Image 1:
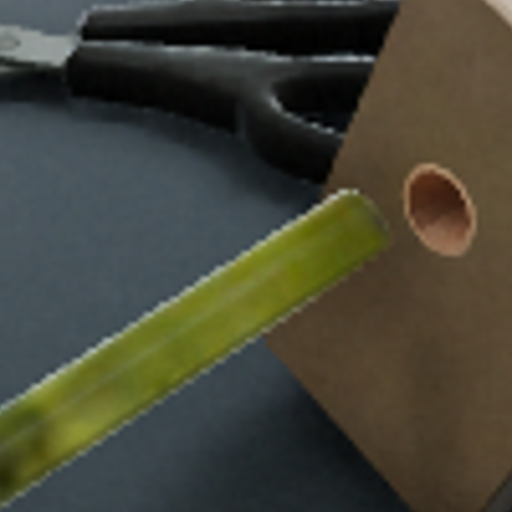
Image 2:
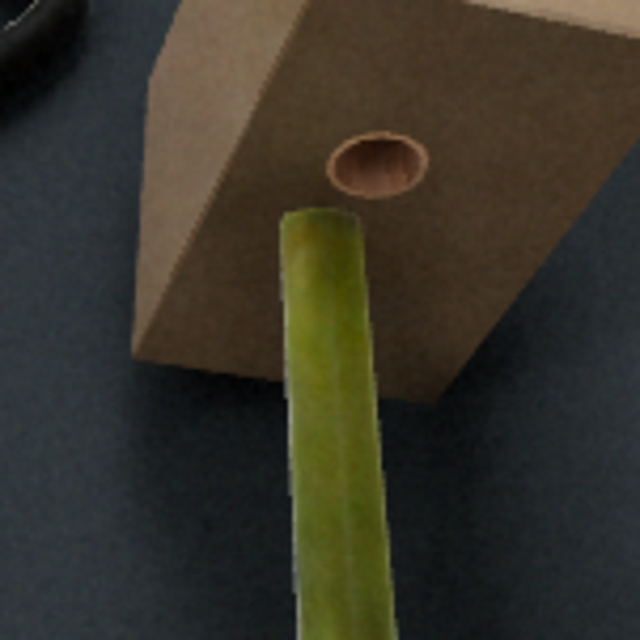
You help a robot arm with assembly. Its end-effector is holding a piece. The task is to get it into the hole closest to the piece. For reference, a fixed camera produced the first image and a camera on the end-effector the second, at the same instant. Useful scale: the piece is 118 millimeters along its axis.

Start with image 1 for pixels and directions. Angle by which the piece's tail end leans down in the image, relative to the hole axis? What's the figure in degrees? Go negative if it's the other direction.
5
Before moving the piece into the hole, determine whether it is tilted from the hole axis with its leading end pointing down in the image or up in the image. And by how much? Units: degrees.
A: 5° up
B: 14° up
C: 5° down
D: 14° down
A
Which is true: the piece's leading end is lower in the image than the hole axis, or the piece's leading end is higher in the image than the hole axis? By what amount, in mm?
higher, 2.8 mm
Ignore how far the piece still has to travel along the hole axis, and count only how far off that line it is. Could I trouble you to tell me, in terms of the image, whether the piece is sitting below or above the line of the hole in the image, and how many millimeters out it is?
Above, 2.8 mm
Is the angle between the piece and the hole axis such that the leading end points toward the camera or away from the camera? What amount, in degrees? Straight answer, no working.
toward, 6°
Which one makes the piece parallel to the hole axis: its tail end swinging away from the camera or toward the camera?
toward
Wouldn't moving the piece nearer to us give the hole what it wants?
Yes
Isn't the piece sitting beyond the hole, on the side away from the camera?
Yes
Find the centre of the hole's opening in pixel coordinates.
(438, 210)
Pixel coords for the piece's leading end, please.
(371, 215)
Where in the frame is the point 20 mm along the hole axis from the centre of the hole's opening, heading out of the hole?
(292, 291)
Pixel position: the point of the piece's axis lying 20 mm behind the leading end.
(224, 315)
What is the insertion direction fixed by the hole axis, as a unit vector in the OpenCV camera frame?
[0.74, -0.44, 0.51]
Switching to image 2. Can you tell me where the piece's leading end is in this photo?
(319, 213)
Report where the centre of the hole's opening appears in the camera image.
(377, 166)
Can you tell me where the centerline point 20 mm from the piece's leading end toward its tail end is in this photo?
(331, 437)
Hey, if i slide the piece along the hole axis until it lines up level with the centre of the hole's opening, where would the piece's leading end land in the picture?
(317, 180)
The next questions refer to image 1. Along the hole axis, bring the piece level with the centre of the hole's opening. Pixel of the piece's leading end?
(396, 202)
